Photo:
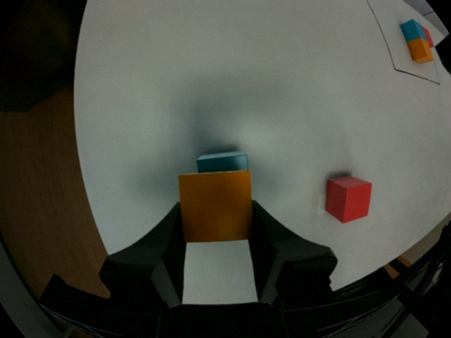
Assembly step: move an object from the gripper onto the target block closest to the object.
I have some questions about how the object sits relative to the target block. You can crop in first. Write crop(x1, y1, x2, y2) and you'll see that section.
crop(160, 110, 300, 250)
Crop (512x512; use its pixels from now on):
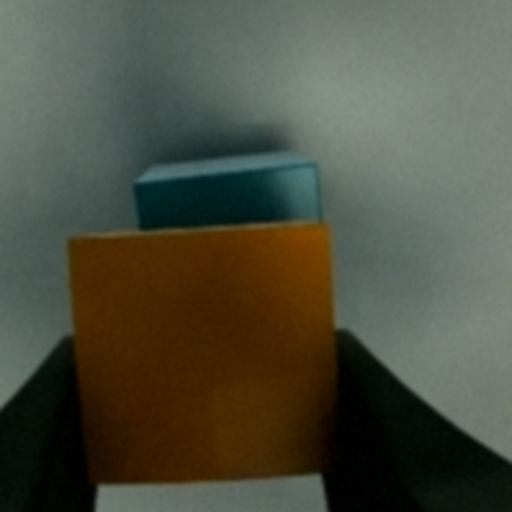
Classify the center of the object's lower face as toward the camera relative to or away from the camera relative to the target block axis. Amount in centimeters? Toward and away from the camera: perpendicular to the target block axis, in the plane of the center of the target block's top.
Away, 1.0 cm
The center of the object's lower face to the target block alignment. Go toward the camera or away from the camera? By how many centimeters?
Toward, 1.0 cm
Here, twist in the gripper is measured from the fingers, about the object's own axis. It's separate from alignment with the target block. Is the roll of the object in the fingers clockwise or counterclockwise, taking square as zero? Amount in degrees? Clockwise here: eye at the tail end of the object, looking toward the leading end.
Counterclockwise, 3 degrees
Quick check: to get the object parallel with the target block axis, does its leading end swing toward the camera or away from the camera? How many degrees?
Toward, 10 degrees
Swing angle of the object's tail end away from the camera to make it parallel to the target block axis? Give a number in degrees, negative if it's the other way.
10
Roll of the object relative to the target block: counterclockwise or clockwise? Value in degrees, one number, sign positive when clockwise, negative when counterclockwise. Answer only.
3
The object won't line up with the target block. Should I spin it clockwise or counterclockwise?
Spin it 3° counterclockwise.
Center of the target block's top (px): (235,262)
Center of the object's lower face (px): (209,321)
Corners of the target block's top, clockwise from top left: (131,182), (318,161), (332,337), (156,357)
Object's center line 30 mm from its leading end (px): (206,349)
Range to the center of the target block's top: 14.5 cm
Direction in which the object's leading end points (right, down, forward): [-0.03, 0.01, 1.00]
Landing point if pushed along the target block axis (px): (209,309)
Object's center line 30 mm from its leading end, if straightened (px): (208,379)
